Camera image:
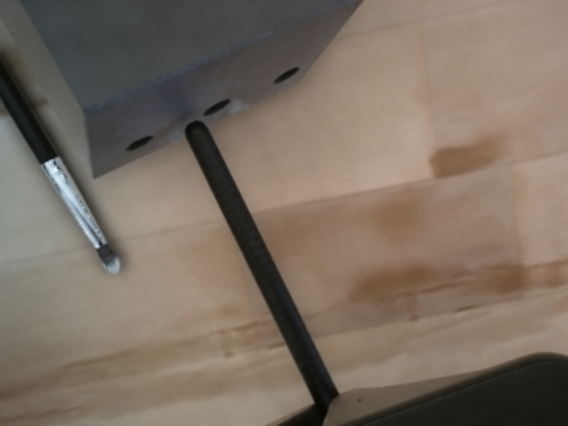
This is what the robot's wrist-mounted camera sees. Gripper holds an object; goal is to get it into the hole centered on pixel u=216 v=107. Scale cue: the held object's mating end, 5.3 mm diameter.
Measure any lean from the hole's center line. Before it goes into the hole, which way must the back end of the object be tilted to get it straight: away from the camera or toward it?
The back end must be tilted 15° toward the camera.

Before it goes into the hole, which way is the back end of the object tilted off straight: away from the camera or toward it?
The back end is tilted 15° away from the camera.

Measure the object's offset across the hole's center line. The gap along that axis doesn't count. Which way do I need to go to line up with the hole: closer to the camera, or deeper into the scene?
Deeper into the scene.

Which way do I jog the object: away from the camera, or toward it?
away

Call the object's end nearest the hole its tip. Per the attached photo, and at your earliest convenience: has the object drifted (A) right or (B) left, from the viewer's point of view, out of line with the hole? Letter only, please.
B

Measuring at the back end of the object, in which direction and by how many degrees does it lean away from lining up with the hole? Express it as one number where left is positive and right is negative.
+4°

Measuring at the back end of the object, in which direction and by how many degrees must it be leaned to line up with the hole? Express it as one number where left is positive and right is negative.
-4°
